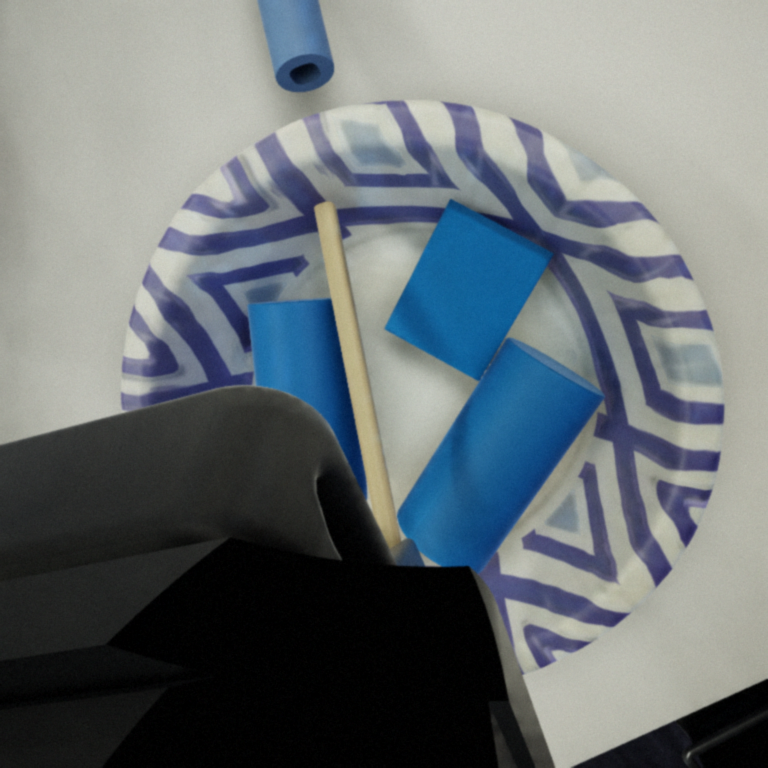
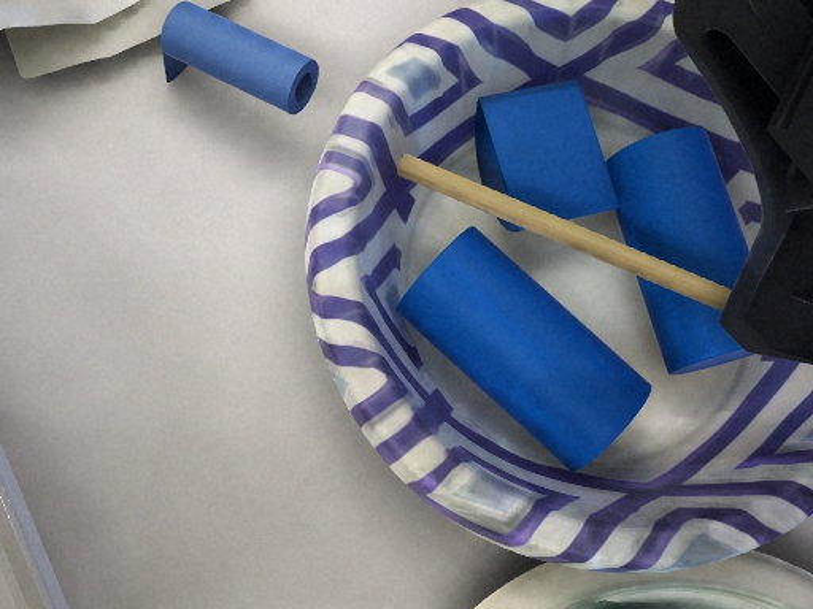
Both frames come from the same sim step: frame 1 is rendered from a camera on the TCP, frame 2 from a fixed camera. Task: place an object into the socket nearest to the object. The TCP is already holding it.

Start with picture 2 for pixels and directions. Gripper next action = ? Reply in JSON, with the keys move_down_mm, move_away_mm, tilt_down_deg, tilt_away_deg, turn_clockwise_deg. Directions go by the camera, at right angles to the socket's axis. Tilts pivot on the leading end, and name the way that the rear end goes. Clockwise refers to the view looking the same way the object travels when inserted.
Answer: {"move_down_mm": -6.8, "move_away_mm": -3.1, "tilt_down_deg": 3, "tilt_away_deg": 6, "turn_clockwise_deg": 0}
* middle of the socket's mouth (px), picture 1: [305, 74]
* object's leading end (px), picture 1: [324, 206]
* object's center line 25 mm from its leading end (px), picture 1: [342, 298]
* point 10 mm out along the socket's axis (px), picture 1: [314, 112]
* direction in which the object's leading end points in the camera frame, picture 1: [-0.19, -0.97, 0.17]
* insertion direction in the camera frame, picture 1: [-0.23, -0.97, 0.06]
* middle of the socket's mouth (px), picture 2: [303, 87]
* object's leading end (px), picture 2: [401, 164]
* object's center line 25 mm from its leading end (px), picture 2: [489, 201]
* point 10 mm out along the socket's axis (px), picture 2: [337, 103]
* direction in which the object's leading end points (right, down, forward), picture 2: [-0.86, -0.41, 0.31]
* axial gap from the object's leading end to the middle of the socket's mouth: 31.1 mm
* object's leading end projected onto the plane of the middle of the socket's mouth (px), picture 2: [297, 114]
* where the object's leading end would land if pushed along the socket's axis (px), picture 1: [297, 92]
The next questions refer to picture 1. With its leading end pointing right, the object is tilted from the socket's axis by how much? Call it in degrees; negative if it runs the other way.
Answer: +2.1
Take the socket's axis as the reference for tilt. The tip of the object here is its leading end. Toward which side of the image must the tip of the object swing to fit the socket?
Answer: Left
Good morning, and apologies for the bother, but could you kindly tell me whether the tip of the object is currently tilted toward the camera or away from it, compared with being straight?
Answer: Away
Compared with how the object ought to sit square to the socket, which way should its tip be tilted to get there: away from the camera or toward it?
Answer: Toward it
